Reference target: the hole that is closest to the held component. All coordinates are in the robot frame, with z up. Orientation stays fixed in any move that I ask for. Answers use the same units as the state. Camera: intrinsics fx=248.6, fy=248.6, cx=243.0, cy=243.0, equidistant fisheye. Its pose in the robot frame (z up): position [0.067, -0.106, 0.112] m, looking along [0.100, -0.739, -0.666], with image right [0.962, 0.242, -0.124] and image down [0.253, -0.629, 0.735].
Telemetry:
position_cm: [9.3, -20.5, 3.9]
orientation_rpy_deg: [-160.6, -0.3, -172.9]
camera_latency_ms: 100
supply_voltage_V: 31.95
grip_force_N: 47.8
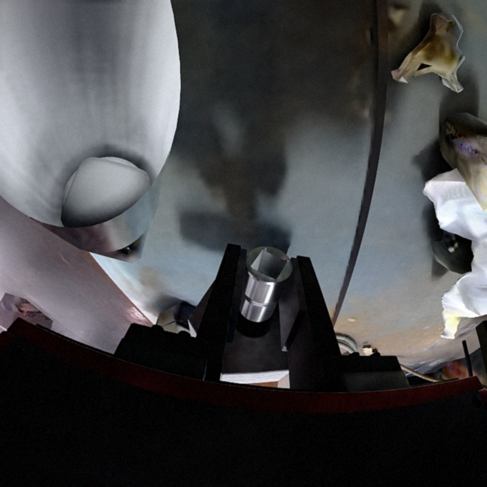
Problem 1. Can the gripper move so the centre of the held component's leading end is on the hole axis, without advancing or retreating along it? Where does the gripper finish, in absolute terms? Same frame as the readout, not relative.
[9.3, -20.5, 4.3]
